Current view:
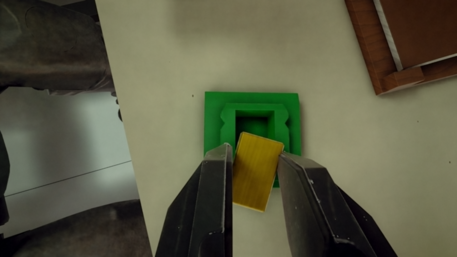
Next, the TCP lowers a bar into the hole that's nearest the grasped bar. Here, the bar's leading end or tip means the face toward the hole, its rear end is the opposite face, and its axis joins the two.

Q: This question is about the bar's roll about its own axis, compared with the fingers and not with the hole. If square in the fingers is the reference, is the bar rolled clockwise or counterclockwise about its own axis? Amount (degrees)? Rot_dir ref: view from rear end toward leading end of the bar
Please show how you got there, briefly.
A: Across its leading end, its midline runs from (232, 161) to (270, 172)
Square in the fingers, that would run from (231, 167) to (270, 167)
So it's rolled about 16° clockwise
Final answer: 16° clockwise

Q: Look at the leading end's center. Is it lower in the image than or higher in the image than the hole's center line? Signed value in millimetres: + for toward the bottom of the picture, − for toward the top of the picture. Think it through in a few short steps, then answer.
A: Leading end at (251, 167), hole at (255, 141)
Gap along the axis ≈ 6.1 mm
Pushed straight in, it lands at (249, 167)
Its miss has a component of 26.4 px toward the bottom of the picture
Scale that way ≈ 2.32 px/mm
Offset = 26.4 / 2.32 = 11.4 mm
Final answer: +11.4

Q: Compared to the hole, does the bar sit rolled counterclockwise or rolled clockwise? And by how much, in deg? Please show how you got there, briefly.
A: Across its leading end, its midline runs from (232, 161) to (270, 172)
Matched to the hole, that would run from (231, 167) to (270, 167)
So it's rolled about 16° clockwise
Final answer: 16° clockwise

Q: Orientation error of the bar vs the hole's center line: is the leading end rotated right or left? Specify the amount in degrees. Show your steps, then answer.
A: Leading end at (251, 167)
10 mm back along its center line: (252, 170)
If it were straight, that would be at (254, 167)
The difference has a component of 1.9 px left
At about 2.66 px/mm, that's 1.9 / 2.66 = 0.7 mm
Its rear end leans asin(0.7 / 10) = 4° that way, so its leading end points right
Final answer: 4° right

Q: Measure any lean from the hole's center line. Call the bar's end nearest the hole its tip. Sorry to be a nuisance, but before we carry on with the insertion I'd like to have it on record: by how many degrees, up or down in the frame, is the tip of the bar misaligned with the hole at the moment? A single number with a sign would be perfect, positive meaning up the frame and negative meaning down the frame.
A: +8°

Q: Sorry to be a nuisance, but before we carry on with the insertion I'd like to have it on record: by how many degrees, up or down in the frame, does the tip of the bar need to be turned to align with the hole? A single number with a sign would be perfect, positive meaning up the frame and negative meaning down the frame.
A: -8°
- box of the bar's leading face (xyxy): [223, 131, 278, 203]
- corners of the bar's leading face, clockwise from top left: (241, 131), (278, 142), (261, 203), (223, 192)
